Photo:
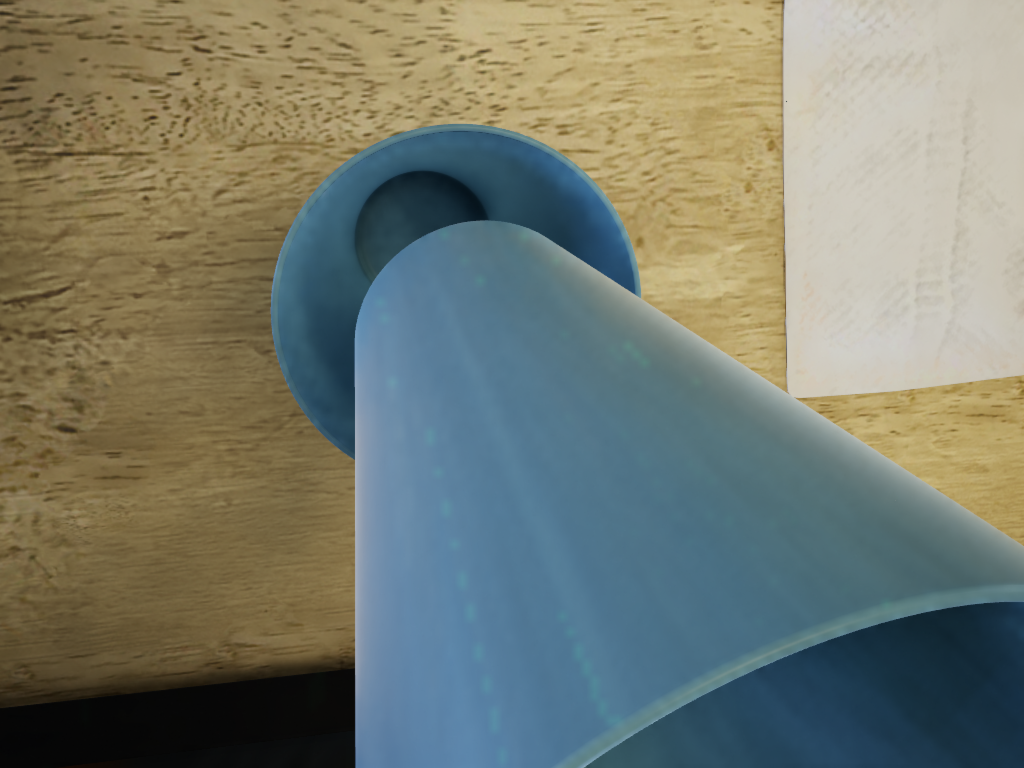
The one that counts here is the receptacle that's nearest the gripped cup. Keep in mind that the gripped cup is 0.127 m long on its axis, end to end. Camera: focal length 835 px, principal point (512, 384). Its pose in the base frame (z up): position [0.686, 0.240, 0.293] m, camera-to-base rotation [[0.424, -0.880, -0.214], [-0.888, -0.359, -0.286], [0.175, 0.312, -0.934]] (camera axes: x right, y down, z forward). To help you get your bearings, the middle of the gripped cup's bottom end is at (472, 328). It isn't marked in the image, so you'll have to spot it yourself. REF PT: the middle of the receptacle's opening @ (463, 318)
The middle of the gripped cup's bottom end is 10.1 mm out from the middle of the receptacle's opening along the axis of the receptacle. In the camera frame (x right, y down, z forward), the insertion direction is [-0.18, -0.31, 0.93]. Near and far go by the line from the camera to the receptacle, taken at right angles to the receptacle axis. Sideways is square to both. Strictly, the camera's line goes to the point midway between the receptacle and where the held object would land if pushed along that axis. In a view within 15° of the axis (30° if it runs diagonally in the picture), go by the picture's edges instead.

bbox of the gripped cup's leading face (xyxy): [356, 219, 580, 425]
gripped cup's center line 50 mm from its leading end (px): (544, 460)
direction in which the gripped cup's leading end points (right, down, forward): [-0.29, -0.52, 0.80]
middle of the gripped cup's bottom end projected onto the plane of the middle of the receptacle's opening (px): (466, 318)
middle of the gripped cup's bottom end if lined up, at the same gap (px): (468, 329)
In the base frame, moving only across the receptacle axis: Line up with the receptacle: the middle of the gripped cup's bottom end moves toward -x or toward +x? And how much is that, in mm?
0 mm
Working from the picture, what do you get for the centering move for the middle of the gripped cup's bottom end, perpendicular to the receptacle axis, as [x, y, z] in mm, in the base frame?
[-0.4, 0.7, 0.0]
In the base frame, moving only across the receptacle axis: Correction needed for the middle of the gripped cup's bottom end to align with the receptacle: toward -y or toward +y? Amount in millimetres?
+y, 1 mm
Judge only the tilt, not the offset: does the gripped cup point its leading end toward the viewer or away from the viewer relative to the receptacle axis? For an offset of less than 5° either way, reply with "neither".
toward
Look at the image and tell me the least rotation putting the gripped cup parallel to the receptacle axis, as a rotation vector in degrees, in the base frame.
[-13, 9, 0]
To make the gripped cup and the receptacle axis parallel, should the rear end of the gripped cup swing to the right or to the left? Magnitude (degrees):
left, 1°
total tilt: 16°
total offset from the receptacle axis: 1 mm
